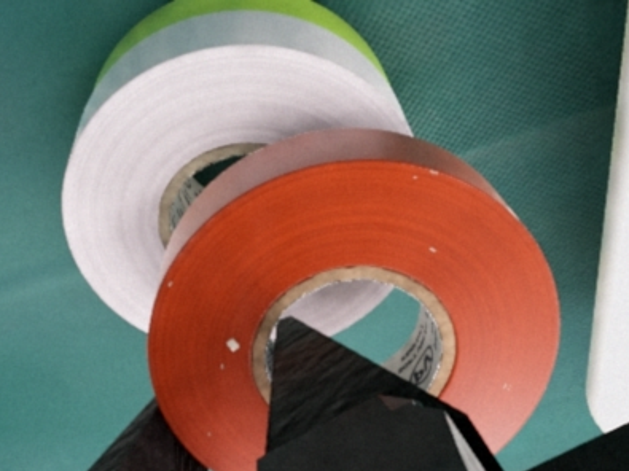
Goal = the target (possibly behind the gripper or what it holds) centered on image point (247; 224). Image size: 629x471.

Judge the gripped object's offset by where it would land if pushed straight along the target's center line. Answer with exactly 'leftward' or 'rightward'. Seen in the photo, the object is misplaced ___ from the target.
rightward
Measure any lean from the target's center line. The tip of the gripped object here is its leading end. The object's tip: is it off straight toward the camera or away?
Away, by 11°.
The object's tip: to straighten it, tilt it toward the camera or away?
Toward, by 11°.
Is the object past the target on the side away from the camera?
Yes
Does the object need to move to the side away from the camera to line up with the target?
No
